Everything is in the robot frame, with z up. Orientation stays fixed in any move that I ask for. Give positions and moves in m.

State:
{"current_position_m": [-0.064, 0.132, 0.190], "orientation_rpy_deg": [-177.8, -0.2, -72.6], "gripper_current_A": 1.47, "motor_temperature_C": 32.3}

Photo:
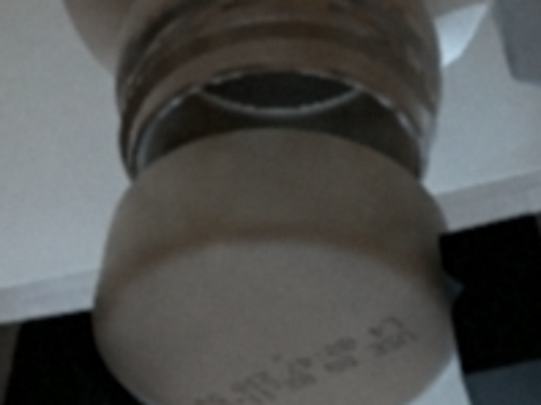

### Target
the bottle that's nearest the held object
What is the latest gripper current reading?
1.47 A
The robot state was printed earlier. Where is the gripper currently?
[-0.064, 0.132, 0.190]
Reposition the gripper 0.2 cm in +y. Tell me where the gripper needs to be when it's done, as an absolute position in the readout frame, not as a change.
[-0.064, 0.134, 0.190]
